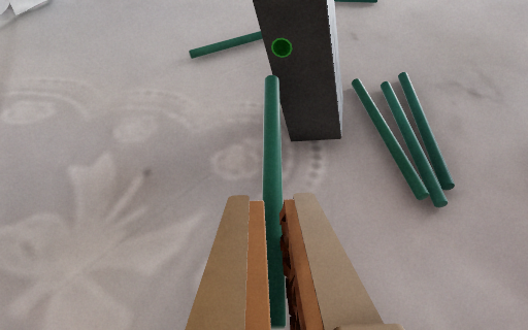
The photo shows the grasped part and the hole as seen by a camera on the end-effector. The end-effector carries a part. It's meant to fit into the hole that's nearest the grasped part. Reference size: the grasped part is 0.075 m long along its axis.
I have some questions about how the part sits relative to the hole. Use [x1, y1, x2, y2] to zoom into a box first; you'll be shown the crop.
[200, 0, 350, 150]
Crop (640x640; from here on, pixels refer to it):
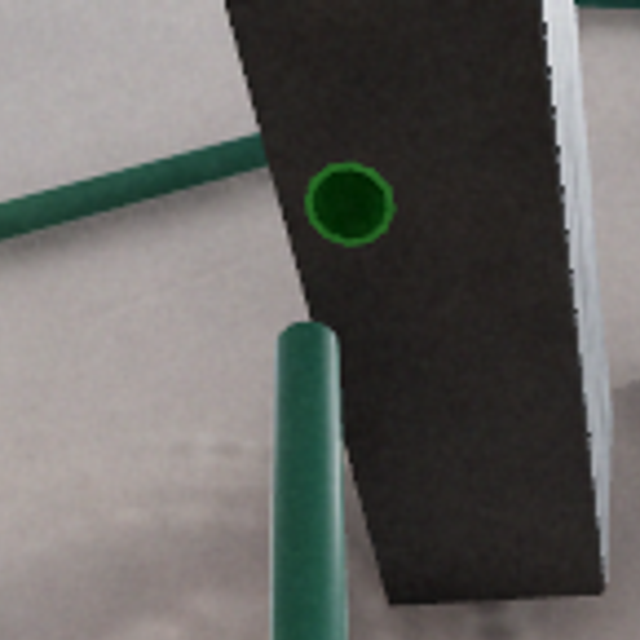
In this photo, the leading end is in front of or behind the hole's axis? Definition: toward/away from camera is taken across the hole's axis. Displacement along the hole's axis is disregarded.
Behind
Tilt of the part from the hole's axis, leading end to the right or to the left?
Left
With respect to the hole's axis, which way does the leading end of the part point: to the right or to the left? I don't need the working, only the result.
Left
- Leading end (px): [306, 344]
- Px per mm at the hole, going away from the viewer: 11.2
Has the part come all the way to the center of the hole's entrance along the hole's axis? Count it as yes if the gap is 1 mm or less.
No
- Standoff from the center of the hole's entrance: 13.3 mm
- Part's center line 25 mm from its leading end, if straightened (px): [246, 567]
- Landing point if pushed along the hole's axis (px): [331, 251]
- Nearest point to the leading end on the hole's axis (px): [324, 298]
